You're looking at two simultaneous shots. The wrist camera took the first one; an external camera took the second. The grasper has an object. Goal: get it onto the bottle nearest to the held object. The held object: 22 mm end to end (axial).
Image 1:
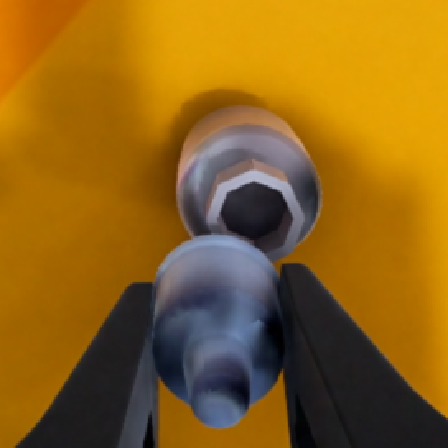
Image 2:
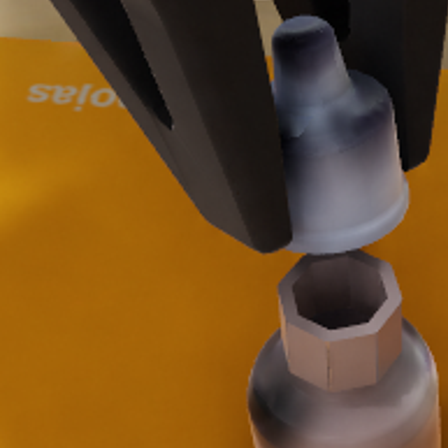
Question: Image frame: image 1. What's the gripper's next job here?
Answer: Tilt the object's rear end 11 degrees towards the camera, pivoting on its leading end. Shift the object 6 mm right and 9 mm towards the camera. Then push it straight on.
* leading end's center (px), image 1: (218, 294)
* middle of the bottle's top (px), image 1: (255, 218)
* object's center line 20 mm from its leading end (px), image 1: (220, 395)
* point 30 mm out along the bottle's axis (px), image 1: (272, 297)
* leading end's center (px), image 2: (330, 207)
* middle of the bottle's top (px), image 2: (339, 292)
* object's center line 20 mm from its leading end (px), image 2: (302, 43)
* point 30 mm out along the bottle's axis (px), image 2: (330, 64)
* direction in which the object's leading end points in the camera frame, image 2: [0.10, 0.82, 0.56]
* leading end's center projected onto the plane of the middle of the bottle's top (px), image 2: (331, 218)
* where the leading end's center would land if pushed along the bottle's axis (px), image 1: (218, 289)
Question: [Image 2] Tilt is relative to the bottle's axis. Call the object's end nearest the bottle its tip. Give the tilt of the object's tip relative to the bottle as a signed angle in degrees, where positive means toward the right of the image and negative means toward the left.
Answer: +6°
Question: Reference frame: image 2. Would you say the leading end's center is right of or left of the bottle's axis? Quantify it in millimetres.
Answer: left, 1 mm
